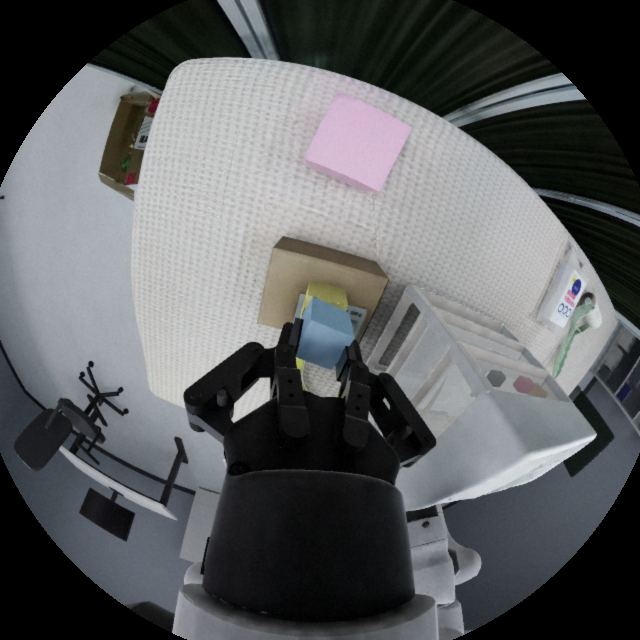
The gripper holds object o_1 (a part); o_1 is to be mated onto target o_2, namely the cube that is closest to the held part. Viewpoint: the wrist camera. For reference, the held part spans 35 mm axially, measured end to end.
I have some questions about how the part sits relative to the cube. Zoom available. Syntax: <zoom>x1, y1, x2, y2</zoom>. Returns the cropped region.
<zoom>280, 270, 380, 370</zoom>
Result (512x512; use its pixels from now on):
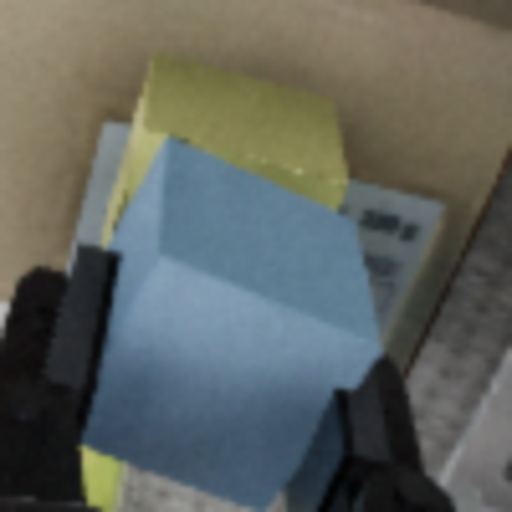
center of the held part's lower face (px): (214, 260)
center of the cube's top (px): (215, 246)
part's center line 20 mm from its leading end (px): (215, 332)
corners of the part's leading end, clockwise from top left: (166, 132), (357, 219), (255, 373), (76, 299)
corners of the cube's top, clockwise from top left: (141, 126), (350, 183), (282, 353), (88, 305)
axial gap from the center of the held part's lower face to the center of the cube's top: 8.5 mm
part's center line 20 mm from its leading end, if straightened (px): (214, 329)
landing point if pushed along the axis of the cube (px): (214, 234)
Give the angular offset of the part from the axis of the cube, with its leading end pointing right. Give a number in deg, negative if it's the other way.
0
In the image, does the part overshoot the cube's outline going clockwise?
Yes.
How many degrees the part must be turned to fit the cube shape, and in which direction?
10° counterclockwise
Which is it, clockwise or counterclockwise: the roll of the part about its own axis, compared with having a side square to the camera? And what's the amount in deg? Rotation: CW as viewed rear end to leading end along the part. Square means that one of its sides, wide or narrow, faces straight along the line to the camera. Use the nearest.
28° clockwise
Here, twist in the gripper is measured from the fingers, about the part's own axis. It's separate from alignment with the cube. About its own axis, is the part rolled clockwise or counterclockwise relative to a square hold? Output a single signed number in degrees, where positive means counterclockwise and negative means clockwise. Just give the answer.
-11
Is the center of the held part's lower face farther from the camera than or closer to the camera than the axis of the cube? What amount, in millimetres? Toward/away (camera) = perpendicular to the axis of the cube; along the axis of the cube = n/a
2.2 mm closer
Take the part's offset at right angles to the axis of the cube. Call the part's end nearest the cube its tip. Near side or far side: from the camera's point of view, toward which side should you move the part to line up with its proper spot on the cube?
Far side
